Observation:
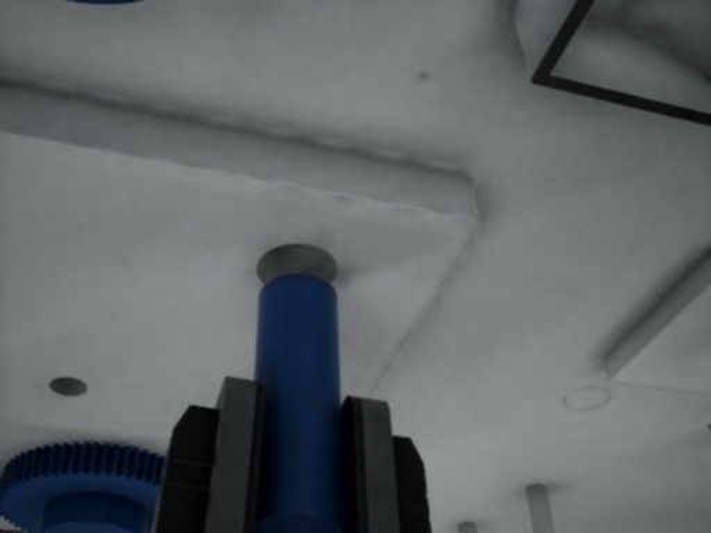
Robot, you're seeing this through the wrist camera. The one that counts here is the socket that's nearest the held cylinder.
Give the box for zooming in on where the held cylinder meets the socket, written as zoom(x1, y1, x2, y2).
zoom(150, 93, 590, 533)
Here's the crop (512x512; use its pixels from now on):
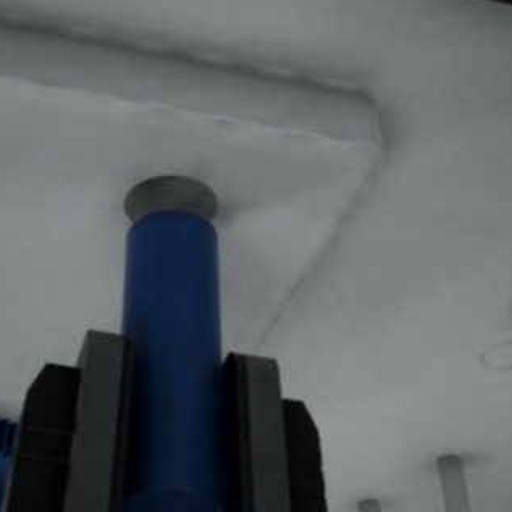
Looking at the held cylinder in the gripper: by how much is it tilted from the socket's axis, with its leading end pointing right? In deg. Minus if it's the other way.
+1
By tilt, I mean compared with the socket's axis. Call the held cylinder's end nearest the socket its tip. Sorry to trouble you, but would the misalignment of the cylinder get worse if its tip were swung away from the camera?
Yes
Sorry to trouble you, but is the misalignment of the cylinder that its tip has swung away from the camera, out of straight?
Yes
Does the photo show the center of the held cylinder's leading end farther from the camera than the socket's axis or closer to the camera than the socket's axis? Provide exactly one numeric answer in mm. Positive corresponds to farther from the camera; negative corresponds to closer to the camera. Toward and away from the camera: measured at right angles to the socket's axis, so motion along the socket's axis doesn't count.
-1.8
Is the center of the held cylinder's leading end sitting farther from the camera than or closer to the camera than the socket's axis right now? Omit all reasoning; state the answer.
Closer
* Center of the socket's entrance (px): [171, 206]
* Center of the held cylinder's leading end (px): [172, 238]
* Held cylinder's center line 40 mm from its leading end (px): [168, 448]
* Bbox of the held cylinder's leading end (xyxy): [126, 207, 218, 267]
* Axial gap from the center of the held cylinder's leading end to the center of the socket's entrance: 8.6 mm
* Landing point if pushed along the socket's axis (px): [172, 200]
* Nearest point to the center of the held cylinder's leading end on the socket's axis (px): [171, 244]
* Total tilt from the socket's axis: 4 deg
